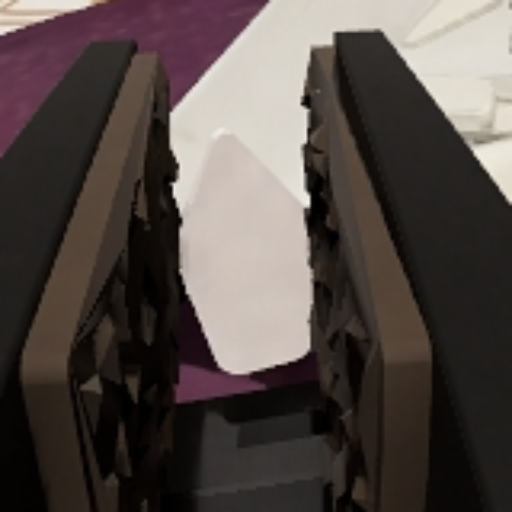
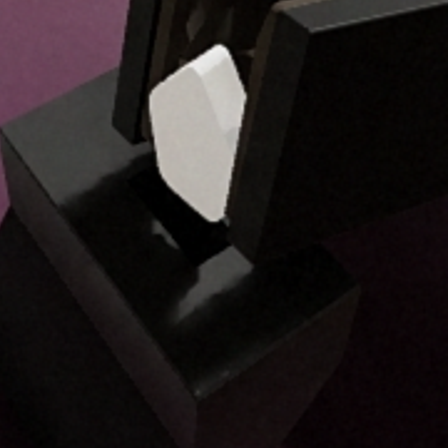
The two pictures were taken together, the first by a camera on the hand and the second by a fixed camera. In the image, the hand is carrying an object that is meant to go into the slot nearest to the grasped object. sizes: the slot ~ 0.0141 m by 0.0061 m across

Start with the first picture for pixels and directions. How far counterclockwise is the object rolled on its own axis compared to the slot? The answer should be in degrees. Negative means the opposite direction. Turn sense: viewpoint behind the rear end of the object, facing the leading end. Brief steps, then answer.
Across its leading end, its midline runs from (217, 371) to (310, 352)
Matched to the slot, that would run from (217, 368) to (311, 355)
So it's rolled about 10° counterclockwise
Final answer: 10
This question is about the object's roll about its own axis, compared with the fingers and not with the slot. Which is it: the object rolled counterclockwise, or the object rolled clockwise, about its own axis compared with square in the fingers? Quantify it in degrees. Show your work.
Across its leading end, its midline runs from (217, 371) to (310, 352)
Square in the fingers, that would run from (217, 369) to (311, 354)
So it's rolled about 9° counterclockwise
Final answer: 9° counterclockwise
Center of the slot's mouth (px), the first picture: (312, 423)
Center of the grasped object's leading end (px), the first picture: (264, 362)
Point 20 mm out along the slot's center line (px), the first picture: (272, 215)
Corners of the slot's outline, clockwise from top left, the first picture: (239, 423), (383, 397), (390, 421), (236, 448)
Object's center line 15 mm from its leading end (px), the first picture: (237, 201)
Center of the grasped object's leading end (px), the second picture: (201, 193)
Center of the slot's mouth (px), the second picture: (181, 209)
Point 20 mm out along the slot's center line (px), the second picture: (184, 96)
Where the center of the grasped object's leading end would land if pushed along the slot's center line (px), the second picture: (199, 228)
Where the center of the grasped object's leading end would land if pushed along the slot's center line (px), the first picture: (278, 430)
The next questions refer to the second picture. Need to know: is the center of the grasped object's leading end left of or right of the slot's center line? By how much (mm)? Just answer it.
2.2 mm right
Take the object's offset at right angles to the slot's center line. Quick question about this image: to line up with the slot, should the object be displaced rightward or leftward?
It should be displaced leftward.
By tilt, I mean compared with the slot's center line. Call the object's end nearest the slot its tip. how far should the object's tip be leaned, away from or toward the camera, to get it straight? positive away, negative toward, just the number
+2°
